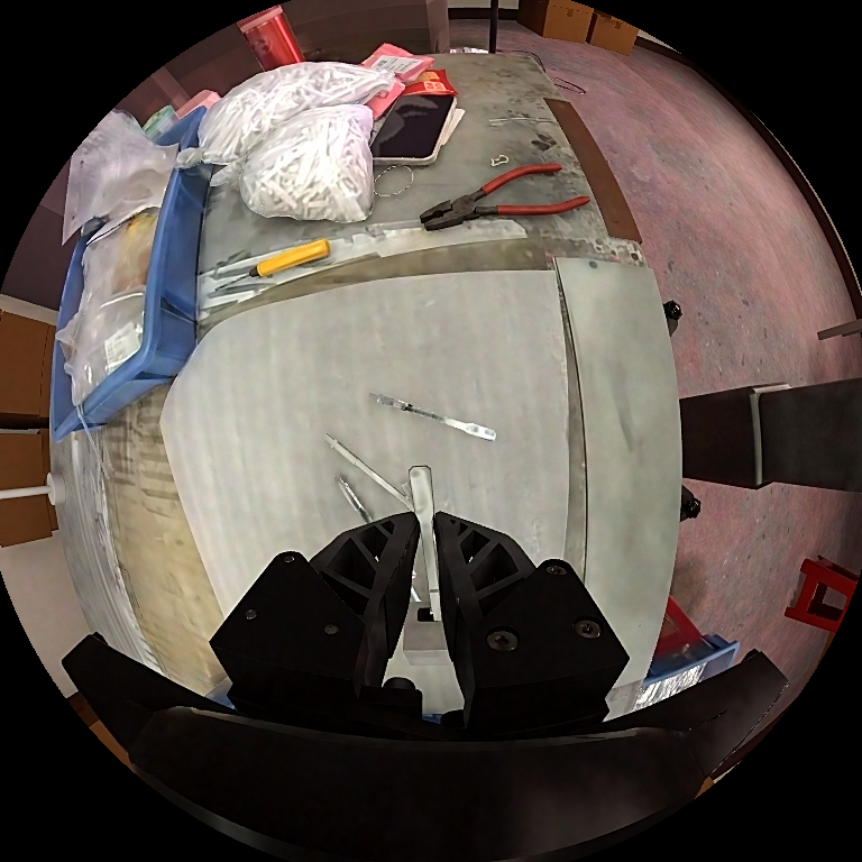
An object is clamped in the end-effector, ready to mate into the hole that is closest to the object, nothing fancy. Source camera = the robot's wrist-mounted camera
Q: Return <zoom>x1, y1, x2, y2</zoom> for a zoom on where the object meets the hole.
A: <zoom>350, 550, 470, 670</zoom>
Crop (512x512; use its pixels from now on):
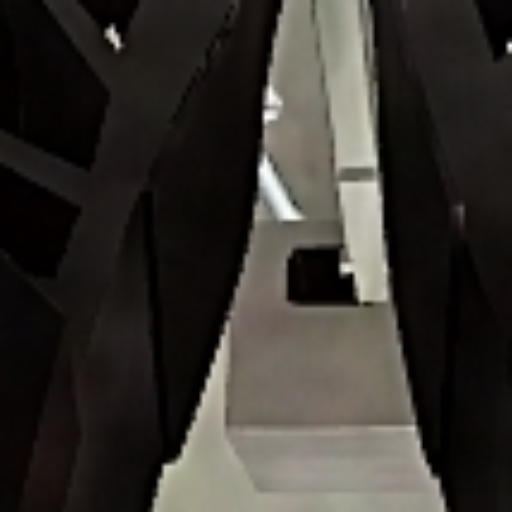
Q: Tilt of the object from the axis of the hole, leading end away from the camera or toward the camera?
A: toward
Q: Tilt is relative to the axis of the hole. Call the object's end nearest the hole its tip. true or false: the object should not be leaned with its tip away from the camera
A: false
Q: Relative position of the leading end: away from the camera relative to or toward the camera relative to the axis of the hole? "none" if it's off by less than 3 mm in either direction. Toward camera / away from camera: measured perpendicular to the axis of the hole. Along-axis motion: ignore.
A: toward
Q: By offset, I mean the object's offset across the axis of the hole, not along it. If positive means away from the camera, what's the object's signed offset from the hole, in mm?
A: -6.0 mm
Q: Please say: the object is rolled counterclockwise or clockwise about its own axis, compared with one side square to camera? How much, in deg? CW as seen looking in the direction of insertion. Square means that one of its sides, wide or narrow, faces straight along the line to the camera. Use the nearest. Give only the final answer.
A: clockwise, 4°
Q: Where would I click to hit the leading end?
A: (372, 292)
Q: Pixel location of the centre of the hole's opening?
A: (334, 275)
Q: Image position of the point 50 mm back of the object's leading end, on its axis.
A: (344, 73)
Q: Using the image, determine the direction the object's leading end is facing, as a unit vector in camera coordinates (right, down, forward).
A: [0.07, 0.89, 0.46]
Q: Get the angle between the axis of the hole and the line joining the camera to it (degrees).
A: 24°
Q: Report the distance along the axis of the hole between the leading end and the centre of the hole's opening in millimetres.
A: 5.6 mm
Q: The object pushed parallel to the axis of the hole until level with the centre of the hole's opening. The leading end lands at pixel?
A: (374, 307)
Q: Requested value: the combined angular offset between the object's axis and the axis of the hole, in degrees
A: 6°
